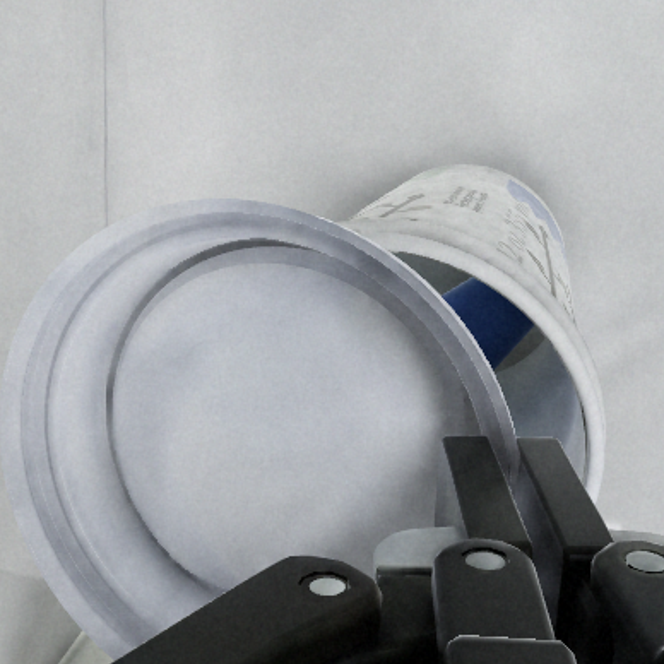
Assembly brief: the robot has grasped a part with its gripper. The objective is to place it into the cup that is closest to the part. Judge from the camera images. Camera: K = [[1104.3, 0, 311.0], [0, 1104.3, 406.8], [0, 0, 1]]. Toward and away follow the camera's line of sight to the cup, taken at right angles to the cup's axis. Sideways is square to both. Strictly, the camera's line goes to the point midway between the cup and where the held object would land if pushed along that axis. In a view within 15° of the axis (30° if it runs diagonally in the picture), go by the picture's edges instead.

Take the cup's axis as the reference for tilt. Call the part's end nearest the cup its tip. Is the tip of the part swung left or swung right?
It's swung right.
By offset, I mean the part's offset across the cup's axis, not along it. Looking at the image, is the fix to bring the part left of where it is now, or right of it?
The fix is to bring it right.
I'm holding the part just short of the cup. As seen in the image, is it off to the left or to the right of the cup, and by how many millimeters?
To the left, 16.2 mm
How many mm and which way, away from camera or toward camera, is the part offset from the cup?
10.4 mm toward the camera.
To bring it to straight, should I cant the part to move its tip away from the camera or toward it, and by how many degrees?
Tip toward the camera, 4°
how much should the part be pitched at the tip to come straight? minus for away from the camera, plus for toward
+4°
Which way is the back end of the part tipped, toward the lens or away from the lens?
Toward the lens
